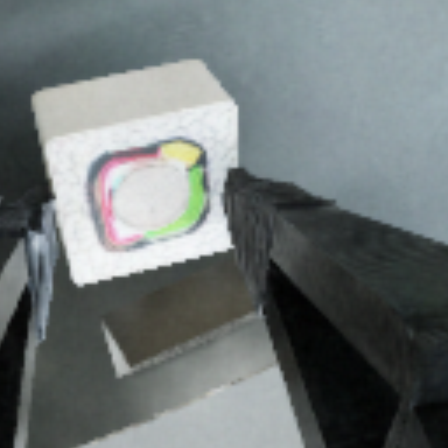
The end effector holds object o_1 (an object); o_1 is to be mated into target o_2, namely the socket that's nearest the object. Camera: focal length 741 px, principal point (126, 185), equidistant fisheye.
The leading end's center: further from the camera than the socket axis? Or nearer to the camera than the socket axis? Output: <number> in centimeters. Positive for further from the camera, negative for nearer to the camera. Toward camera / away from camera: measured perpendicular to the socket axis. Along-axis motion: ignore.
-0.02
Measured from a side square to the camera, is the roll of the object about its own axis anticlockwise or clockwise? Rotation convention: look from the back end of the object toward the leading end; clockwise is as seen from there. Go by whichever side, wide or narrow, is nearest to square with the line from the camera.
Anticlockwise
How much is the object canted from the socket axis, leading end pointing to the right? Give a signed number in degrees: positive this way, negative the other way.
-14
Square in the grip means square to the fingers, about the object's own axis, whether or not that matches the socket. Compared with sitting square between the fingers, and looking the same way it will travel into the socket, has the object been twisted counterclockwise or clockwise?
counterclockwise
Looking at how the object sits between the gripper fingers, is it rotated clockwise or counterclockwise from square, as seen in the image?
Counterclockwise
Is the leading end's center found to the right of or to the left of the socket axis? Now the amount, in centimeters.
0.02 cm right
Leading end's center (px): (146, 238)
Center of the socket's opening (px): (180, 314)
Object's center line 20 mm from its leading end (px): (138, 164)
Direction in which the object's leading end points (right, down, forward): [0.10, 0.81, 0.57]
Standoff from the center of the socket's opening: 2.61 cm
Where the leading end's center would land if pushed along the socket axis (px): (181, 314)
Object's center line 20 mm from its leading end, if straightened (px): (114, 169)
